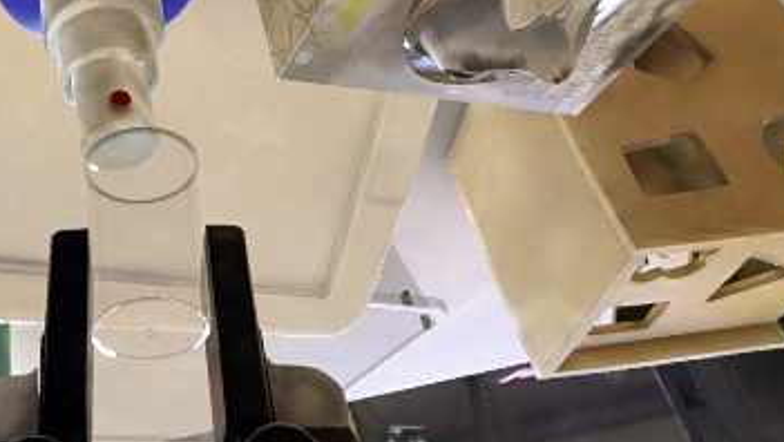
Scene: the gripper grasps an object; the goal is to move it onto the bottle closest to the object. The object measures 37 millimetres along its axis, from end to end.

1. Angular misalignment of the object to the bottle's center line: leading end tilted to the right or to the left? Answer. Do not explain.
Right
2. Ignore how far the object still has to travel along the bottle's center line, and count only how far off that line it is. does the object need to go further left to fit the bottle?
yes
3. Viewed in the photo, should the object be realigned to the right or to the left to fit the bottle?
Left
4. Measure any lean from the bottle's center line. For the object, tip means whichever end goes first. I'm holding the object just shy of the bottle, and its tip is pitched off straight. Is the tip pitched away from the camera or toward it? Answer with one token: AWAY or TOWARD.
AWAY
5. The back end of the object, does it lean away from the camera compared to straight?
No
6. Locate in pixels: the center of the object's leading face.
[141, 166]
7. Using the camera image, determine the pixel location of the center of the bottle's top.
[120, 151]
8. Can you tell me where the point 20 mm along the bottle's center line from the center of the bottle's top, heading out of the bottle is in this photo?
[129, 237]
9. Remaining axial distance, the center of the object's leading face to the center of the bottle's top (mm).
4 mm
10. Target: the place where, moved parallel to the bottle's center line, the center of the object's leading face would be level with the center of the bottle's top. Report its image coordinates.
[139, 150]
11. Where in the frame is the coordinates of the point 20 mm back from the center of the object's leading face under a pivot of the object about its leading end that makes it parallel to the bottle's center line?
[152, 254]
